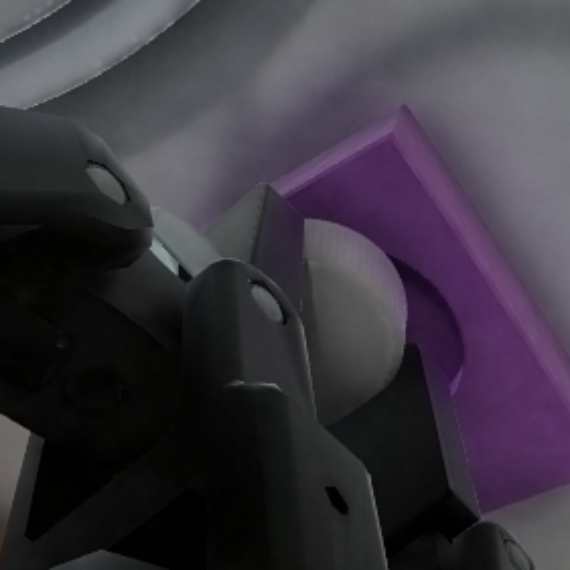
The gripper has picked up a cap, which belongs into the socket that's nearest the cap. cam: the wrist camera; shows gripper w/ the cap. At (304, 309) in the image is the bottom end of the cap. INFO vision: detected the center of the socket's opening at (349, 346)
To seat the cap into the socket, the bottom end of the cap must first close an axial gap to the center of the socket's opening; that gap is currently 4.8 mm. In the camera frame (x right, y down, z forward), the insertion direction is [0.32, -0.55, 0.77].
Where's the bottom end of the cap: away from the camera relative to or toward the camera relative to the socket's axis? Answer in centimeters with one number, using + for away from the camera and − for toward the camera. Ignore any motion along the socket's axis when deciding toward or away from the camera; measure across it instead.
-0.59
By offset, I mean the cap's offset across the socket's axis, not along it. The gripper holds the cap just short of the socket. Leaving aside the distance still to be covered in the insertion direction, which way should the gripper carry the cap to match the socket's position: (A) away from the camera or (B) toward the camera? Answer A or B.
A
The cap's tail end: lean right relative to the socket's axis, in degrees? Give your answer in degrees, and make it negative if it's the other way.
11
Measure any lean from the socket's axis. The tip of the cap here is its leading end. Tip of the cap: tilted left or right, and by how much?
Left by 11°
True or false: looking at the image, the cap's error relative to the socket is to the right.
False
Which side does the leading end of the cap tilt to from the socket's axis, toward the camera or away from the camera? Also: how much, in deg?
away, 5 deg
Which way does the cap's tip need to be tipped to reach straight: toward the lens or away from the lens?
Toward the lens, by 5°.
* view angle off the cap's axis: 31 deg
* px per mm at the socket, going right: 6.8
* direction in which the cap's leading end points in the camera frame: [0.11, -0.56, 0.82]
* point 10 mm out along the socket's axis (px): (333, 385)
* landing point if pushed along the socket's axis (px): (312, 293)
